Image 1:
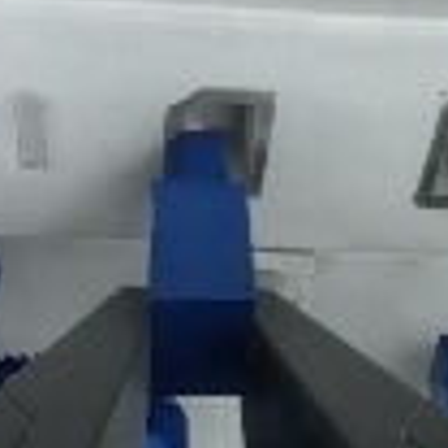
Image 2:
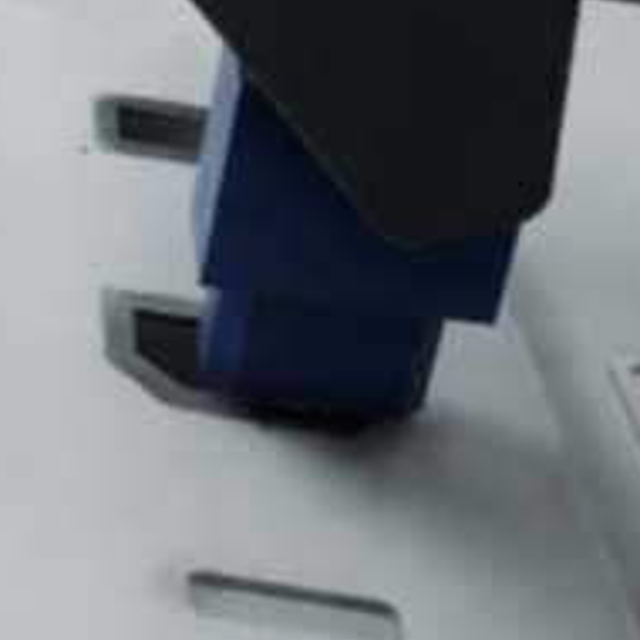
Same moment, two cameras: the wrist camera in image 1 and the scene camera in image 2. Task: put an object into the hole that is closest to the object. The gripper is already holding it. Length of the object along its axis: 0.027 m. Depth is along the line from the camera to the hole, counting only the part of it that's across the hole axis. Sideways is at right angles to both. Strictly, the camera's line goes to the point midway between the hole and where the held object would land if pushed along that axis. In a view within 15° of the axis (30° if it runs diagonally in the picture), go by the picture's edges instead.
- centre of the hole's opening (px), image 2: [249, 361]
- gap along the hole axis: 1.5 mm
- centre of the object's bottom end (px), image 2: [308, 378]
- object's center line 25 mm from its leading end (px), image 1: [197, 337]

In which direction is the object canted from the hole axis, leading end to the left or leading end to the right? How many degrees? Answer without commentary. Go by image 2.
right, 2.8 degrees

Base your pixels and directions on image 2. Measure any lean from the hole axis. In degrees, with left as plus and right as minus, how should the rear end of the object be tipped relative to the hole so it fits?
-2.8°
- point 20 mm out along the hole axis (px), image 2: [309, 145]
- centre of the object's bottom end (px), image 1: [192, 170]
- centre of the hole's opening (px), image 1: [216, 145]
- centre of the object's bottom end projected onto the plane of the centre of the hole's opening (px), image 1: [193, 162]

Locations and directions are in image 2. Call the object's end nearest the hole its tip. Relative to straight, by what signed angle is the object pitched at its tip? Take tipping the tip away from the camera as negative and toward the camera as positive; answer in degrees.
+2.2°

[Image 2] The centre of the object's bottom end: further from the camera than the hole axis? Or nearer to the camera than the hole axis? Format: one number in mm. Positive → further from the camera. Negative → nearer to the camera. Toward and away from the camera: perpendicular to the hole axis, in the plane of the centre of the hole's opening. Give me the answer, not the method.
-2.1

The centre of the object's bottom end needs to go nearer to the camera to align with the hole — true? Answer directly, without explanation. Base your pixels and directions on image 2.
no
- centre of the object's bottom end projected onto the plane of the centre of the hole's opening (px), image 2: [304, 394]
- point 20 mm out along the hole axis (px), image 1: [215, 273]

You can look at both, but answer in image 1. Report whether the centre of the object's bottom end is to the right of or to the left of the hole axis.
left

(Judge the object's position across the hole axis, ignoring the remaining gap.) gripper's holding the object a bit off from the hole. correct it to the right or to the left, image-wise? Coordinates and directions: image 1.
to the right

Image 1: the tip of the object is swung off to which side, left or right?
left
